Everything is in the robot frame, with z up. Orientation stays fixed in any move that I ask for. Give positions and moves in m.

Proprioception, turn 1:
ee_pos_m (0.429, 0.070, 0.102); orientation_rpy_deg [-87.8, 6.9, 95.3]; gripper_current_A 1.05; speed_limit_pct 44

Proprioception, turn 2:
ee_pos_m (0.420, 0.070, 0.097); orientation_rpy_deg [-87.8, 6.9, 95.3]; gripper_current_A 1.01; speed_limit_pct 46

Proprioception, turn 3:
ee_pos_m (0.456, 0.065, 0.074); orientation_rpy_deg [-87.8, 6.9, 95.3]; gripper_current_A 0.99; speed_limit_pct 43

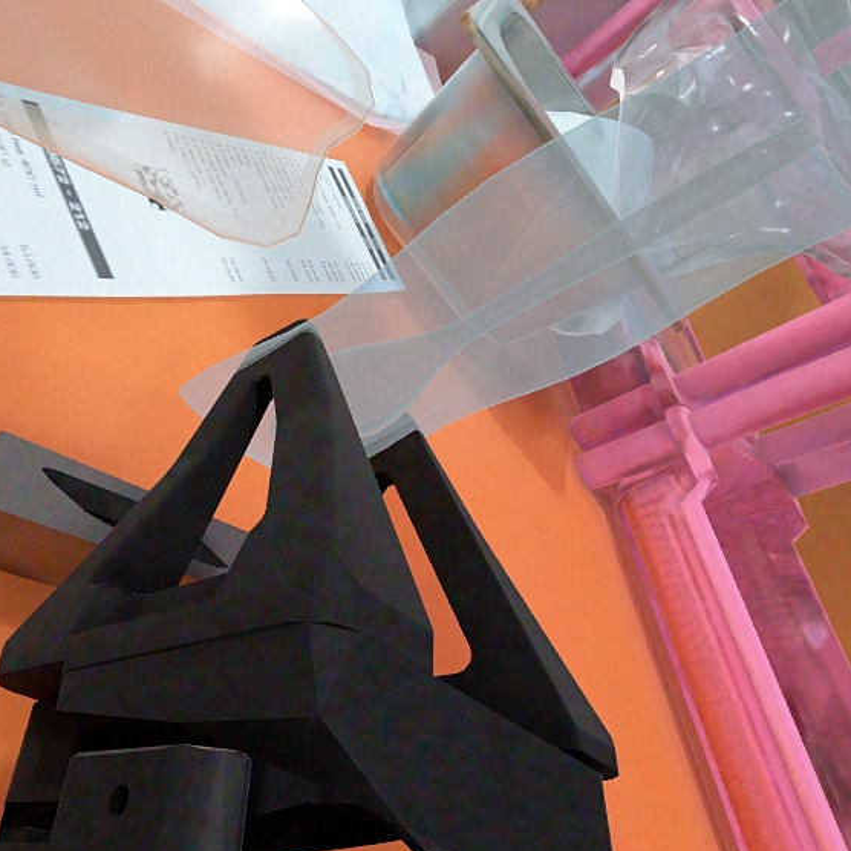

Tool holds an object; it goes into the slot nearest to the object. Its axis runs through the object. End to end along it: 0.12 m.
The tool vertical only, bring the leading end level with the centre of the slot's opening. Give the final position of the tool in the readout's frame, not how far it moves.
(0.456, 0.065, 0.052)
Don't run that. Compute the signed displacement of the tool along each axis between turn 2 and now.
(0.036, -0.005, -0.023)
